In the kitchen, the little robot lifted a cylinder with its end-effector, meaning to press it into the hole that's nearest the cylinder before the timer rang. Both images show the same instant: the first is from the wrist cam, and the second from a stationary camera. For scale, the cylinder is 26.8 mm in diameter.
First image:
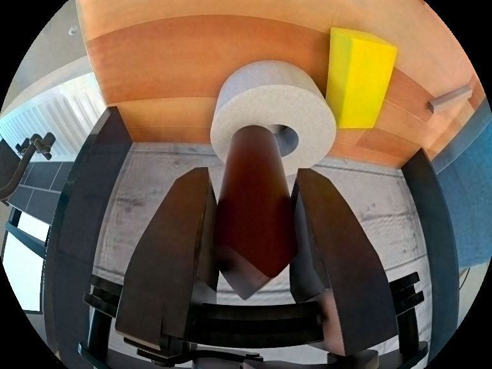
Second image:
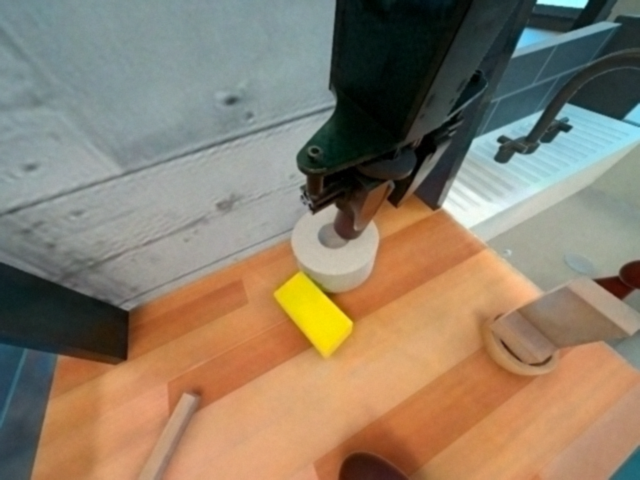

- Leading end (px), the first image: (253, 146)
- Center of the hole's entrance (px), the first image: (274, 142)
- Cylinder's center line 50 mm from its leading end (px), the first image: (254, 219)
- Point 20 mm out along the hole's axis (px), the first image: (278, 169)
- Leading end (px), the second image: (348, 225)
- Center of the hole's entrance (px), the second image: (334, 235)
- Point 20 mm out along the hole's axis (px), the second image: (333, 220)
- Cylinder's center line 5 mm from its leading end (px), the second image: (349, 223)
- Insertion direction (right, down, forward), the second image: [0.08, 0.58, 0.81]
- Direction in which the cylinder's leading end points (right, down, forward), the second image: [-0.09, 0.37, 0.93]
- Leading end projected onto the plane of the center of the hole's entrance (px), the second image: (348, 230)
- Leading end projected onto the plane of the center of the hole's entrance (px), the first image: (253, 138)

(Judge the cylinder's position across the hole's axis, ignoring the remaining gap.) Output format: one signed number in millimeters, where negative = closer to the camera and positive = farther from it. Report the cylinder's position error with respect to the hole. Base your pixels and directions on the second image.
5.0

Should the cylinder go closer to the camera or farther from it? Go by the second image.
Closer

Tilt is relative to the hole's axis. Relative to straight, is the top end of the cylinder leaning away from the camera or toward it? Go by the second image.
It leans 13 degrees toward the camera.

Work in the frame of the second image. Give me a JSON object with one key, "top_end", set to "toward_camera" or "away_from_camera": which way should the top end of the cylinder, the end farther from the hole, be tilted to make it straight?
{"top_end": "away_from_camera"}

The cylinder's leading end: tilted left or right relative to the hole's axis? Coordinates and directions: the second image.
Left

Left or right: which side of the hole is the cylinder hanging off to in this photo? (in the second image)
right

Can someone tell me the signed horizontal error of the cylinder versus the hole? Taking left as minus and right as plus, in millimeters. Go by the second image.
+12.5 mm
